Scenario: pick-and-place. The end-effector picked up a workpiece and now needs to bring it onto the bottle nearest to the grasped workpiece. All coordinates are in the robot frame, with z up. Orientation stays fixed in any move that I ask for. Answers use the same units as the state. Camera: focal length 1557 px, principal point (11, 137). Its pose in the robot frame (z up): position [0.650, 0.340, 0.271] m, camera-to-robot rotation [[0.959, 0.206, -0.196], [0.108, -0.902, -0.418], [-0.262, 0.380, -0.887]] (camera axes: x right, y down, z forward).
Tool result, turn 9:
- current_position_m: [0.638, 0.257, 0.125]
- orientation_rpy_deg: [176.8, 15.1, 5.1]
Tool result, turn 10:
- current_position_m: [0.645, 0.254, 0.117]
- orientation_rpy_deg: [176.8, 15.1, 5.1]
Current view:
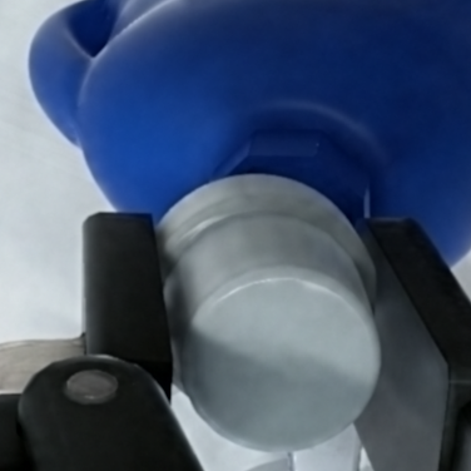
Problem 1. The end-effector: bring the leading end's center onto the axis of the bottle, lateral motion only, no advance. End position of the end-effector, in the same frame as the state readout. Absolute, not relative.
[0.647, 0.255, 0.117]
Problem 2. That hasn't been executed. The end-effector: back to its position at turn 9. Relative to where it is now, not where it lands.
[-0.007, 0.003, 0.008]
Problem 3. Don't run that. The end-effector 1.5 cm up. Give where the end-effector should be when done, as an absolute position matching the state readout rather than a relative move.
[0.645, 0.254, 0.132]
